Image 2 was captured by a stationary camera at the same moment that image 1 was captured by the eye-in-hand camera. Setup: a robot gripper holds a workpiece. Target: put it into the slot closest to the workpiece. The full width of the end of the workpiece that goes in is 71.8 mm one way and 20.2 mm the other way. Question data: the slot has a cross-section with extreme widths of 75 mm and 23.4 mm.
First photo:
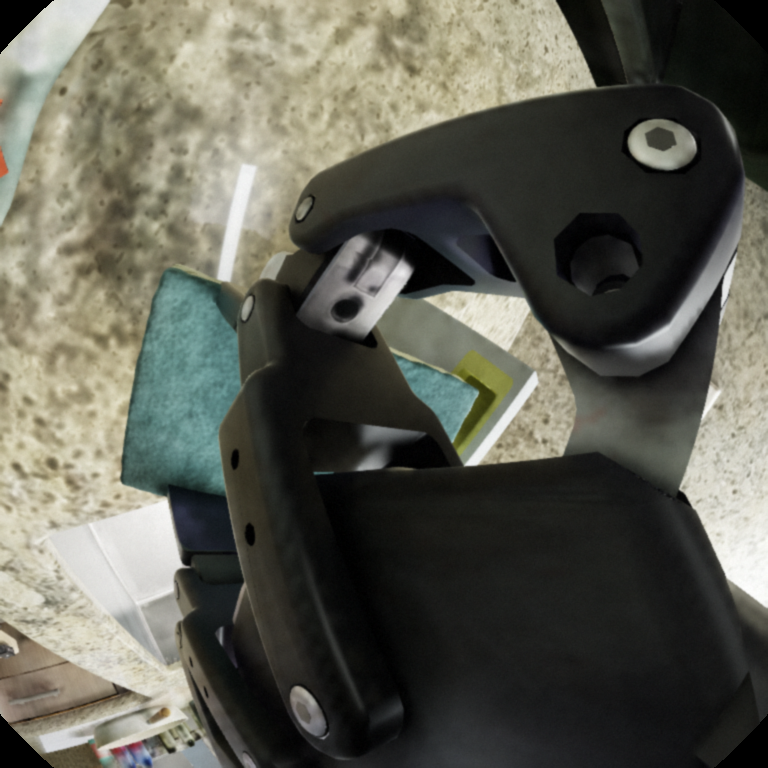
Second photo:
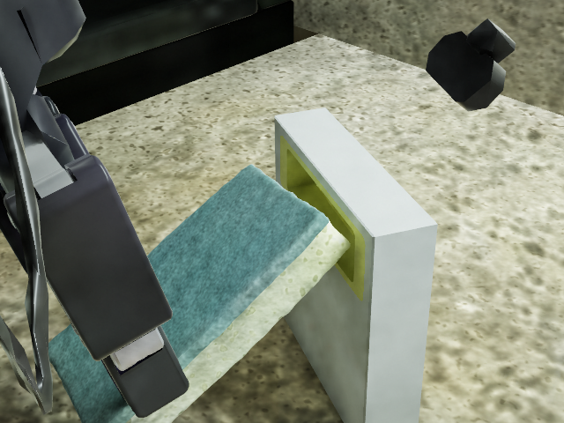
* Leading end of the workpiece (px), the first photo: [431, 458]
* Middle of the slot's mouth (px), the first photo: [428, 445]
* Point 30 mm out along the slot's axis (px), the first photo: [400, 441]
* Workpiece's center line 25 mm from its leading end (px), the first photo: [381, 446]
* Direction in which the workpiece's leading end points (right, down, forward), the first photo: [0.84, 0.30, 0.46]
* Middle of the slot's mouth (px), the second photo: [317, 211]
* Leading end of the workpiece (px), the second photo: [299, 200]
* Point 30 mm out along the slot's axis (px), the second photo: [246, 224]
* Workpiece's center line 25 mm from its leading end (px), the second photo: [253, 243]
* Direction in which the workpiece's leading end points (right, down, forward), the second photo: [0.73, -0.68, 0.13]
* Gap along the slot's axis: 8.5 mm
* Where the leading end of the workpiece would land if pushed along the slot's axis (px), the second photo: [319, 196]
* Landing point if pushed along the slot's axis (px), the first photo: [438, 458]

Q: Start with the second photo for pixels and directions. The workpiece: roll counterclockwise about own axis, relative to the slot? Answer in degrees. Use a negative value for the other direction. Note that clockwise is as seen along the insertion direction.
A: 8

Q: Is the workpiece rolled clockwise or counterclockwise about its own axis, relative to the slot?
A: Counterclockwise

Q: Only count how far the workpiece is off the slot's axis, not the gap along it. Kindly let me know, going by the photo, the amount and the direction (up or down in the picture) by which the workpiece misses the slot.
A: Up, 5.5 mm

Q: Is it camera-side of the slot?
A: Yes.

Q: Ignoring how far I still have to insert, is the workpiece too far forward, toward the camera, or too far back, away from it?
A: It's too far forward.

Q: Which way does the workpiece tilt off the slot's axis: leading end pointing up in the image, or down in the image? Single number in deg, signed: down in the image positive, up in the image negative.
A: -32

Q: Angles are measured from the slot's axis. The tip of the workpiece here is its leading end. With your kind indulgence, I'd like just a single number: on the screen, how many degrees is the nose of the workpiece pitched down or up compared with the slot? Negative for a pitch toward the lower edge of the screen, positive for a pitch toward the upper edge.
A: +32°

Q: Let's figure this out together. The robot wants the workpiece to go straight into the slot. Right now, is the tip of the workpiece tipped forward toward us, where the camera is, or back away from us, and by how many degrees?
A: Forward toward us, 7 degrees.

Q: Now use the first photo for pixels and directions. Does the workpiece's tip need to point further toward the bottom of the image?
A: No

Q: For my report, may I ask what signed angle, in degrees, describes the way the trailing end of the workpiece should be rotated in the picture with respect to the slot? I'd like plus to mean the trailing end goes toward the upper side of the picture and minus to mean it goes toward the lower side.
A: -7°
